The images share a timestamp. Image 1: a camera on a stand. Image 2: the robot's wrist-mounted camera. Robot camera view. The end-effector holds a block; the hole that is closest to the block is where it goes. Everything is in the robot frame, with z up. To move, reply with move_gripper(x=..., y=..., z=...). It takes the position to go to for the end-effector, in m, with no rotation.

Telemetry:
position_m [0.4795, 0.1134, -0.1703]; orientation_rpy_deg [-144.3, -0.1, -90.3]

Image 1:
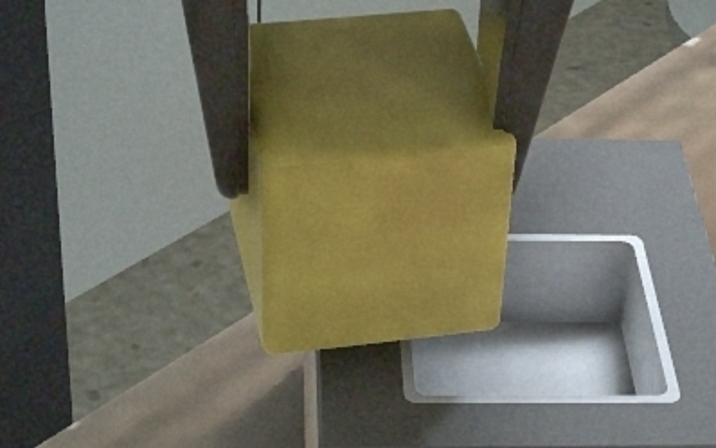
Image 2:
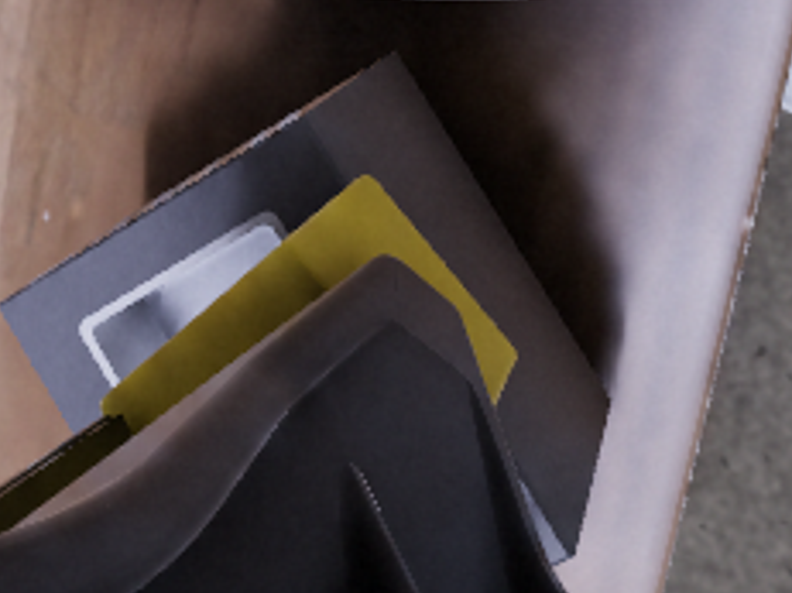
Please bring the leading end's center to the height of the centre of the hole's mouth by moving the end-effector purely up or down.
move_gripper(x=0.4795, y=0.1134, z=-0.1753)
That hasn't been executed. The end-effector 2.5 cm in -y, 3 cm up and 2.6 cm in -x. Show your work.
Now at [0.4795, 0.1134, -0.1703]
Move by [-0.0260, -0.0250, 0.0300]
x: 0.4795 - 0.0260 = 0.4535
y: 0.1134 - 0.0250 = 0.0884
z: -0.1703 + 0.0300 = -0.1403
So: move_gripper(x=0.4535, y=0.0884, z=-0.1403)
